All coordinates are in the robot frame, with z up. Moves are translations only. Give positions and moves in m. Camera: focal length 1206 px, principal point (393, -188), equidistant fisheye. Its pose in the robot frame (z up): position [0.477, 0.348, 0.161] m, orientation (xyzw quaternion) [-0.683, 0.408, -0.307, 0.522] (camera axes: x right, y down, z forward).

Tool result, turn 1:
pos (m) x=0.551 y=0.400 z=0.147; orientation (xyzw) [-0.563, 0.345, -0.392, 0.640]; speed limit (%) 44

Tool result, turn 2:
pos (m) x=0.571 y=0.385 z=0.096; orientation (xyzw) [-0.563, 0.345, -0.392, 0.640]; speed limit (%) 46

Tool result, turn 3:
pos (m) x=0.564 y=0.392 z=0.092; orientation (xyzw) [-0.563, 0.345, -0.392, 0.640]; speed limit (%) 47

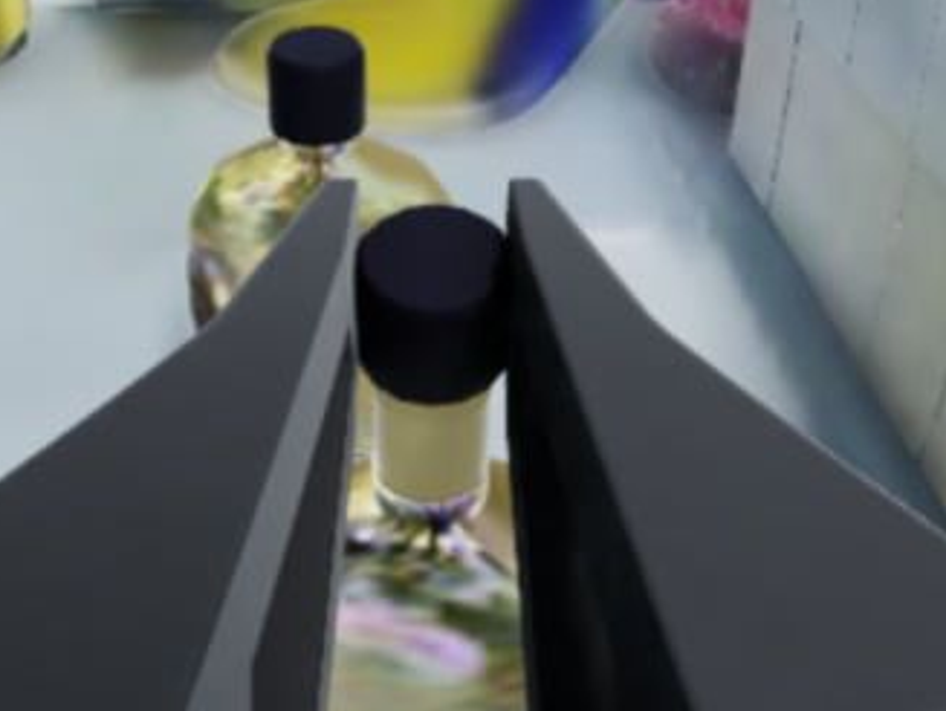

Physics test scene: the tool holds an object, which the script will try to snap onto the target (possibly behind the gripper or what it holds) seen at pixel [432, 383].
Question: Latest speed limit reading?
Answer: 47%
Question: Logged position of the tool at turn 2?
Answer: x=0.571 y=0.385 z=0.096
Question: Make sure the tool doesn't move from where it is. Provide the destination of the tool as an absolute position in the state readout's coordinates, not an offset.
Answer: x=0.564 y=0.392 z=0.092
